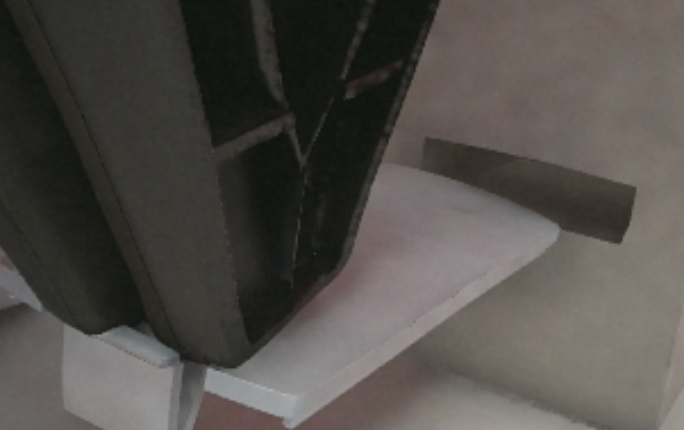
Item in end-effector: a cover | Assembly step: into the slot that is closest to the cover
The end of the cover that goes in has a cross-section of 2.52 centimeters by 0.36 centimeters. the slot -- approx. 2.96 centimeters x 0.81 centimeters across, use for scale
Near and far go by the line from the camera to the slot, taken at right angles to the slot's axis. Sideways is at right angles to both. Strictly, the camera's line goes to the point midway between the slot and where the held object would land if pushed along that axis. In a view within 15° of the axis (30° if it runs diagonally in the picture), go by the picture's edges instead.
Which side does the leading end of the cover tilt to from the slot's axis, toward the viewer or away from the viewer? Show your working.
If it were straight, the cover would be seen about 27° from end-on
It's seen about 24° from end-on
Its tail end leans 27 - 24 = 3° toward the viewer, so its leading end points away from the viewer
Final answer: Away
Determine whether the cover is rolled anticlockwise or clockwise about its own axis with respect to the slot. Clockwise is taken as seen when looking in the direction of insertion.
Clockwise
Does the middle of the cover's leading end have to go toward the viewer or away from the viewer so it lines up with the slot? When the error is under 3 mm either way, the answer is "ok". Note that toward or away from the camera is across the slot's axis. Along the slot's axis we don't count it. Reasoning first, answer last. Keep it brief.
Leading end at (477, 197), slot at (521, 188)
Gap along the axis ≈ 1.6 mm
Pushed straight in, it lands at (482, 195)
Its miss has a component of 38.8 px away from the viewer
Scale that way ≈ 6.92 px/mm
Offset = 38.8 / 6.92 = 5.6 mm
Final answer: Toward
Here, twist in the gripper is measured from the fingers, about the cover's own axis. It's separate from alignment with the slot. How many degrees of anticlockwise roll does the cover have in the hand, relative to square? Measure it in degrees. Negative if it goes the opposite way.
-5
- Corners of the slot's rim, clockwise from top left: (425, 133), (637, 184), (625, 246), (417, 191)
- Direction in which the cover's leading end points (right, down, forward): [0.33, -0.18, 0.93]
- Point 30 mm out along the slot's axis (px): (406, 238)
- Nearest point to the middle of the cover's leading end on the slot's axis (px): (517, 190)
